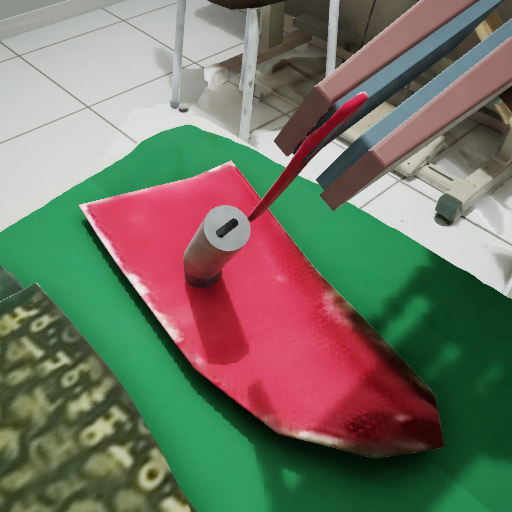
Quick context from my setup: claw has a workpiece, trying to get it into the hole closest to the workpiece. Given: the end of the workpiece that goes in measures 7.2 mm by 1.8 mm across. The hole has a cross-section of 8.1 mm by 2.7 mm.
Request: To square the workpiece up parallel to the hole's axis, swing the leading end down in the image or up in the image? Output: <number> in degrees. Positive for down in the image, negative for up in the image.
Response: 0
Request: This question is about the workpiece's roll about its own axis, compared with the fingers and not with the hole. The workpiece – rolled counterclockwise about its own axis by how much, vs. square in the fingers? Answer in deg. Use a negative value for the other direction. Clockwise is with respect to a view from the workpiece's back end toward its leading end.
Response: 0
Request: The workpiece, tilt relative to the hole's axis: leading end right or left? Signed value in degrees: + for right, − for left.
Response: 0
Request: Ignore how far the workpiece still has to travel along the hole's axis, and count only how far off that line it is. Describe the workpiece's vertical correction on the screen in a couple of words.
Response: Move it up
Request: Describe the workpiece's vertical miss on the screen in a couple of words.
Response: Too far down
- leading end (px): (254, 216)
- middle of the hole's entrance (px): (227, 228)
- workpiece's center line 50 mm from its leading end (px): (321, 138)
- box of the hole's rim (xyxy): [215, 218, 238, 237]
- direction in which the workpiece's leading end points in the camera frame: [-0.26, 0.23, 0.94]
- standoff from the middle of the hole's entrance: 16.1 mm
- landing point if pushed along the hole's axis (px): (240, 232)
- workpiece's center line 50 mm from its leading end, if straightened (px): (323, 137)
